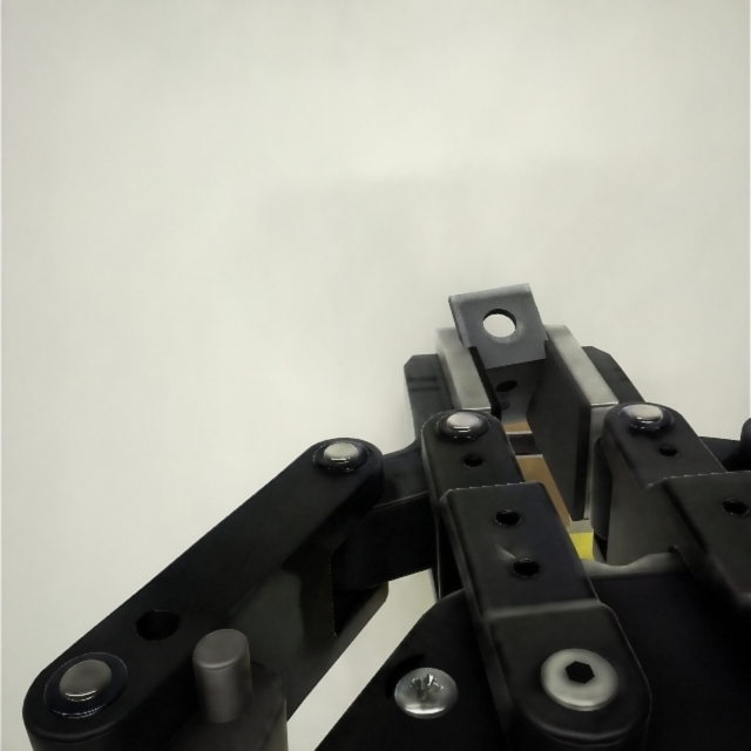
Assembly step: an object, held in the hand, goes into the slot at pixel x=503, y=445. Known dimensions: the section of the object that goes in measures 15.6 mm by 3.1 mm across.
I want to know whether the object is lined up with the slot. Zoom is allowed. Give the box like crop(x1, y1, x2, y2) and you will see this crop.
crop(370, 340, 600, 570)
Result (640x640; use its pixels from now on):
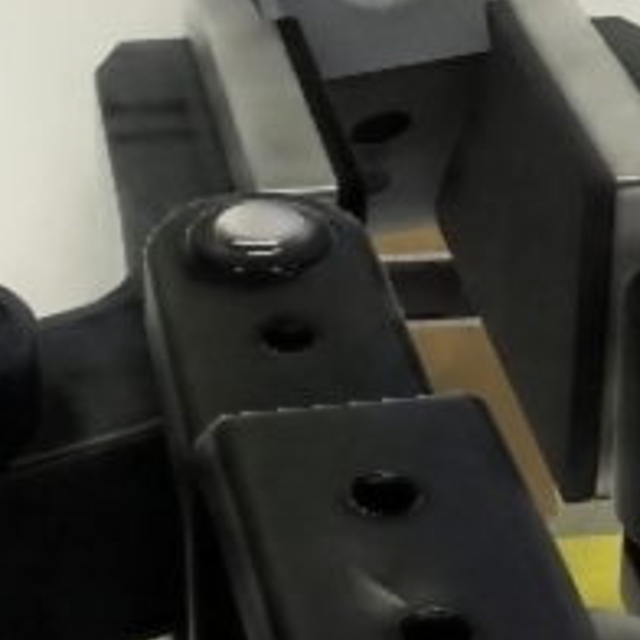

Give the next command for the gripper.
Tilt the object's rear end 6 degrees toward the viewer, pivoting on its leading end. Twist it 9 degrees clockwise, as seen from its rear end. Shift the object 4.0 mm to the right and 6.0 mm away from the viewer. Then push it straight in.

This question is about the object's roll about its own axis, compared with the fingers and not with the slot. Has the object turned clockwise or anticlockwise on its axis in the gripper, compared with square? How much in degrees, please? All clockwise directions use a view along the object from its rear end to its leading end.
anticlockwise, 8 degrees

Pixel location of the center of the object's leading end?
(341,224)

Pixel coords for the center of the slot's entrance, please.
(371,292)

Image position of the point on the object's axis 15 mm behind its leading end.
(369,130)

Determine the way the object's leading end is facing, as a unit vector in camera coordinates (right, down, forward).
[-0.01, 0.48, 0.88]

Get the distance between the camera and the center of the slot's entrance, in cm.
20.8 cm

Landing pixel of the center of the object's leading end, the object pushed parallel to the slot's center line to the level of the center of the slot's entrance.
(307,340)

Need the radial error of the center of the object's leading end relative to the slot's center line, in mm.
7.2 mm
